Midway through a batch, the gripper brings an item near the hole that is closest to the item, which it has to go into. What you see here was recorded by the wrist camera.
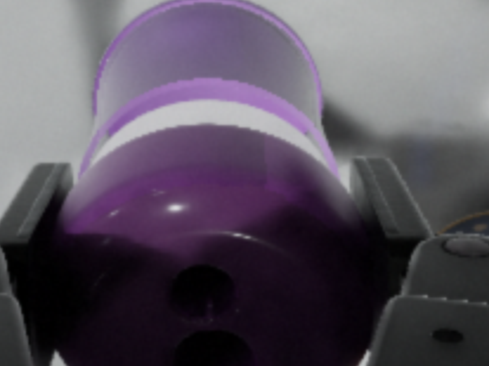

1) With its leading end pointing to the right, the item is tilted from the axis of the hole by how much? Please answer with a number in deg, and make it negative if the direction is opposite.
1
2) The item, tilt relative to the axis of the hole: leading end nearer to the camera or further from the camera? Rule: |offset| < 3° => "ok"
nearer
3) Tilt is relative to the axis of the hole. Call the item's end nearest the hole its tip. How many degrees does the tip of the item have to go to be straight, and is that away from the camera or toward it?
6°, away from the camera
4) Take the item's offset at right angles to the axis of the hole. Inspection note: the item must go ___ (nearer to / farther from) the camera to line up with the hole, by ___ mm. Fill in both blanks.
Farther from, 2.5 mm
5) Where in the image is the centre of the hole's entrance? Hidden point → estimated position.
x=207, y=200
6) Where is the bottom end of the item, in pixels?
x=208, y=211
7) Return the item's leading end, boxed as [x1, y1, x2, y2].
[81, 100, 337, 310]
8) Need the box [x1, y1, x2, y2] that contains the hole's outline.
[84, 86, 332, 305]
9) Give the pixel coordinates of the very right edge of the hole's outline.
x=334, y=200
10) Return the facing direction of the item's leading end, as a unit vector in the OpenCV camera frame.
[0.07, -0.46, 0.89]
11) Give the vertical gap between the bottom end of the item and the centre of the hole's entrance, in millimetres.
8.2
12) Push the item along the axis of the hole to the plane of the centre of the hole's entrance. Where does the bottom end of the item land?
x=208, y=187
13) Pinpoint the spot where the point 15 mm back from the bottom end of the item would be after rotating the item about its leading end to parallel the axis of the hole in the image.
x=209, y=263
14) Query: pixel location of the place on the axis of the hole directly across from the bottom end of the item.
x=207, y=225
